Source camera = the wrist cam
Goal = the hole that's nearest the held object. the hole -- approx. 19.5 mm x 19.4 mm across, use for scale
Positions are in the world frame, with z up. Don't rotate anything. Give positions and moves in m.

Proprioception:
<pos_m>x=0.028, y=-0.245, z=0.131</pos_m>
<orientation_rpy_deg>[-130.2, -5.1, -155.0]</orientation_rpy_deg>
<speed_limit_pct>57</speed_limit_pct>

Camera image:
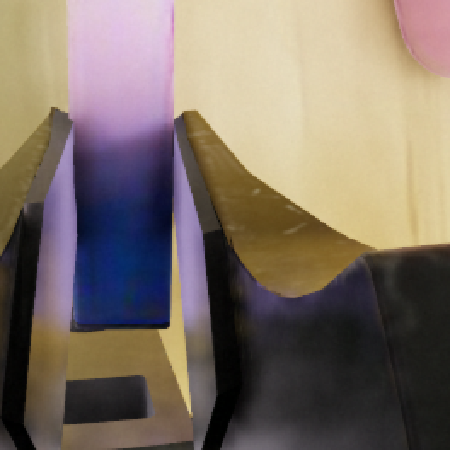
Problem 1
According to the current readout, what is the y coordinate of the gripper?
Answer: -0.245
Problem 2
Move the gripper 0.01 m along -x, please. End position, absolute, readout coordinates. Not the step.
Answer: x=0.018, y=-0.245, z=0.131
